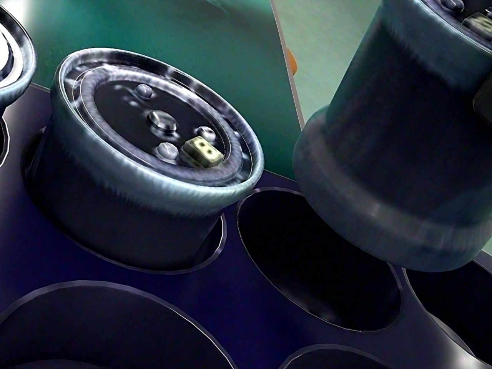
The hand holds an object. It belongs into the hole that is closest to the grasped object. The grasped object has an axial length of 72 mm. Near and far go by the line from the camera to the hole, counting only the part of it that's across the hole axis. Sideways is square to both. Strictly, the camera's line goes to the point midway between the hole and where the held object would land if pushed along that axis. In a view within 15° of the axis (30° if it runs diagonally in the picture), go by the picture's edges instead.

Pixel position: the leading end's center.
(386, 193)
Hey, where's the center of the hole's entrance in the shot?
(321, 254)
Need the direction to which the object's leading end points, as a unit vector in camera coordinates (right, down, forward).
[-0.35, 0.71, 0.61]
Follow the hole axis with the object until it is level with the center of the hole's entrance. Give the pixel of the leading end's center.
(321, 276)
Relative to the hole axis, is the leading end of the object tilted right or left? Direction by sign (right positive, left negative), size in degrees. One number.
4
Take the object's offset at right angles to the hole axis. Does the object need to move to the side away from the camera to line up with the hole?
Yes
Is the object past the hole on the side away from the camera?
No
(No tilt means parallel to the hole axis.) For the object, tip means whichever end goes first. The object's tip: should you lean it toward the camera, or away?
toward
